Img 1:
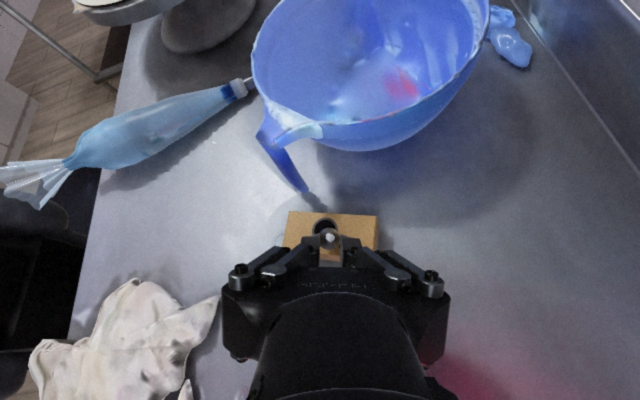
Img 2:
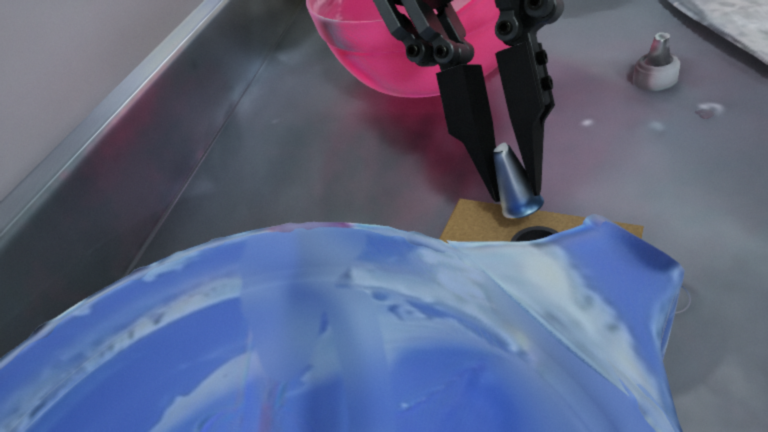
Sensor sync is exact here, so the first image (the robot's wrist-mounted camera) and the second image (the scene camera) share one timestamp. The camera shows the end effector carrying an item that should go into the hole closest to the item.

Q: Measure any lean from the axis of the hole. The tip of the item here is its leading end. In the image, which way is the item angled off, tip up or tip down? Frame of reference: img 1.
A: Tip up

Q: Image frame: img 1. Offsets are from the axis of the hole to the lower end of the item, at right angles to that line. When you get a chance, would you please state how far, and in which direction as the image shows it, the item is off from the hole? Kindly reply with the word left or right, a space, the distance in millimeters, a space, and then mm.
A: right 6.7 mm

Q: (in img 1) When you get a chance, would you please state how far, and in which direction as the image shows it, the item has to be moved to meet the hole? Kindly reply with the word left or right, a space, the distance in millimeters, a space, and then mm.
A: left 6.7 mm

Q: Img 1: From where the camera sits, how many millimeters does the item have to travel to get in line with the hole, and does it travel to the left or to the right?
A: 6.7 mm, to the left

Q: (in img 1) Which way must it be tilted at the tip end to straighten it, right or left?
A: right

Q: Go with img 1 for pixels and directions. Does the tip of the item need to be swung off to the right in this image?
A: Yes.

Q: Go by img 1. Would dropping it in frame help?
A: No
